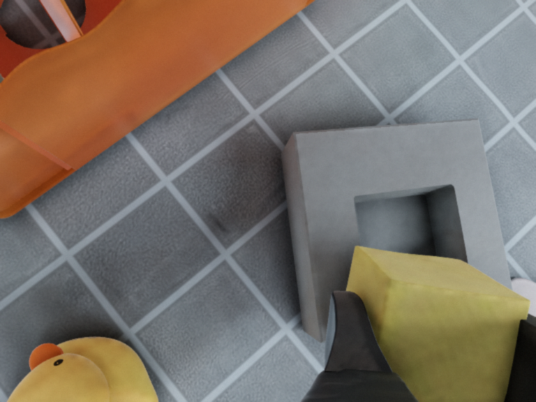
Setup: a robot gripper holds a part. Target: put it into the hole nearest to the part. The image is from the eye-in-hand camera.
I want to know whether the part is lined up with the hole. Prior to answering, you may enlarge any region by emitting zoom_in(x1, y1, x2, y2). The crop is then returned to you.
zoom_in(226, 92, 536, 402)
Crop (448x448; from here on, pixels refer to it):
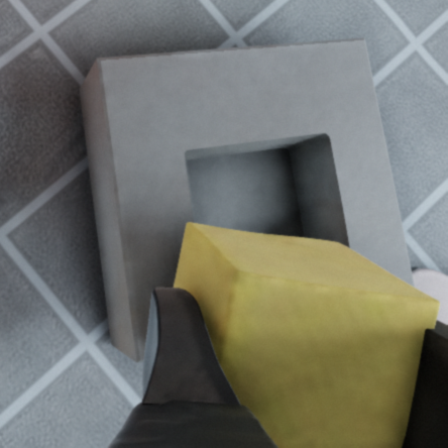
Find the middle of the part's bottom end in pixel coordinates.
[246, 307]
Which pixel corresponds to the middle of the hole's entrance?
[270, 219]
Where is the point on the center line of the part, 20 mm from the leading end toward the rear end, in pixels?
[279, 345]
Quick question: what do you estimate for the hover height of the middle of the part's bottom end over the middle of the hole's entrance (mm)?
13
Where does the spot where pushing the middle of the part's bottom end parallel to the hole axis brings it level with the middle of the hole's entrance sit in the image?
[223, 302]
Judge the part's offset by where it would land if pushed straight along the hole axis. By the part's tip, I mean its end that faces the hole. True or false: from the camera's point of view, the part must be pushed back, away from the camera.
True
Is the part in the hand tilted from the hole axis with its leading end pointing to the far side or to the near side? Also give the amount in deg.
6 degrees to the far side
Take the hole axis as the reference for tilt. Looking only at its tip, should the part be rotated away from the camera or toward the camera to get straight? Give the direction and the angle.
Toward the camera, 6°
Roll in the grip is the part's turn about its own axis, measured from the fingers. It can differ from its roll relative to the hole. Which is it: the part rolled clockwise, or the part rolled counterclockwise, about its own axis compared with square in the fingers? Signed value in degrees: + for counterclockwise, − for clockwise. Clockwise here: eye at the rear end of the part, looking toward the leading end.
-6
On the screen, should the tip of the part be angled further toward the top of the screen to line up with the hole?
No
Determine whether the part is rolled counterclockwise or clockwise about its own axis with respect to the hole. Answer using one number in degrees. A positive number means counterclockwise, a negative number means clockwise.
-15
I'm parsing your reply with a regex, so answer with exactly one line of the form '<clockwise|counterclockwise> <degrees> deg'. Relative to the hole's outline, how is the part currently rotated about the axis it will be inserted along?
clockwise 15 deg
